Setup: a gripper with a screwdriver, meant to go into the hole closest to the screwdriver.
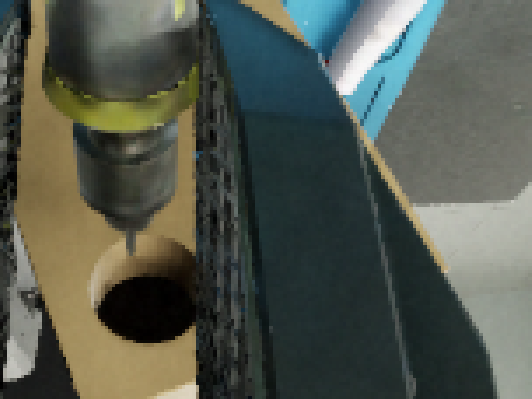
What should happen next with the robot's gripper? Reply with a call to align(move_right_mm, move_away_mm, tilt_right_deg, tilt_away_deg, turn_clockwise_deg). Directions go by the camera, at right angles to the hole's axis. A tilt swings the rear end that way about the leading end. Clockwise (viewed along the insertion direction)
align(2.2, -0.5, 1, -13, 0)

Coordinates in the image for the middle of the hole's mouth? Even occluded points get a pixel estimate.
[148, 287]

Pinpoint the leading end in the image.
[131, 253]

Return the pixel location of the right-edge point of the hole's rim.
[208, 287]

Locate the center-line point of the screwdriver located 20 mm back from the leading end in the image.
[126, 133]

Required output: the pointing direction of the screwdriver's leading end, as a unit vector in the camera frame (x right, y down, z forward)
[-0.01, 0.77, 0.64]

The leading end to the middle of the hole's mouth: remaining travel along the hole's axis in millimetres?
10.4 mm

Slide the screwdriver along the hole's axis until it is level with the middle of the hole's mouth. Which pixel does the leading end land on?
[132, 283]

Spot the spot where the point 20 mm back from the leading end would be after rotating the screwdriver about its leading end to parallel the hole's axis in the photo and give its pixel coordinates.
[130, 170]
